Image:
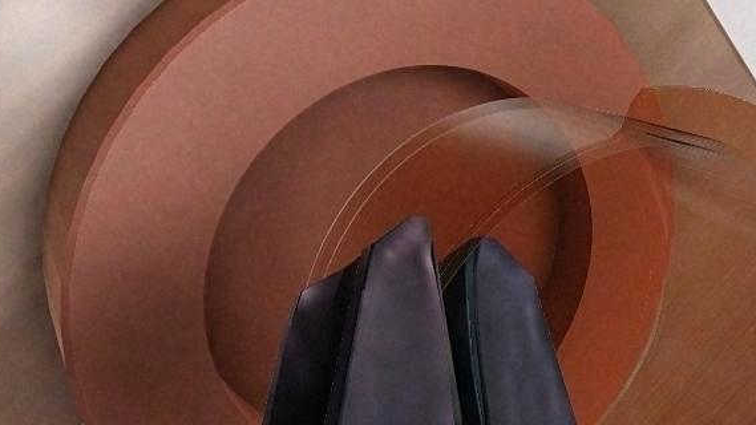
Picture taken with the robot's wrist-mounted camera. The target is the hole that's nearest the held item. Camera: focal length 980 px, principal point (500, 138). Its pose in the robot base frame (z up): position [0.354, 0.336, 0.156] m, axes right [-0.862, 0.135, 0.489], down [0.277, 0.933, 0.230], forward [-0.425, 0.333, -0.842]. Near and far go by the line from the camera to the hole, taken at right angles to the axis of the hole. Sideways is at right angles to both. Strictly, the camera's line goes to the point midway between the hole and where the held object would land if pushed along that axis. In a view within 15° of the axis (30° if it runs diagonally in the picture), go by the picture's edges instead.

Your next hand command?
Move the held item 5 mm down in the image and 5 mm toward the camera. Then guide it straight in.

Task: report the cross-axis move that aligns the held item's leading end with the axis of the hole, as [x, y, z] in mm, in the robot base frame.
[7.3, -1.3, 0.0]

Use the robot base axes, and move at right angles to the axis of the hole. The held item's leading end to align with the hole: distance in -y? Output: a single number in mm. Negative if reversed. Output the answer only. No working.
+1

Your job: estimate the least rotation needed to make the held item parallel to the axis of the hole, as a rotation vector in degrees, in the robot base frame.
[0, 0, 0]

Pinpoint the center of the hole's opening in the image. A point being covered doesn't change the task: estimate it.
(417, 273)

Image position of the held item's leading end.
(501, 305)

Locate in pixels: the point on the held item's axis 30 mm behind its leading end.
(595, 375)

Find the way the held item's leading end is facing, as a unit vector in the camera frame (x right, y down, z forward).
[-0.49, -0.23, 0.84]

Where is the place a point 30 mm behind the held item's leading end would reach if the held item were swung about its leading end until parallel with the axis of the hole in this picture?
(594, 375)

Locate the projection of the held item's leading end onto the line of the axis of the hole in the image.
(466, 313)

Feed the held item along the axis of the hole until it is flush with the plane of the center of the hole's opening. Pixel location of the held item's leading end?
(451, 266)
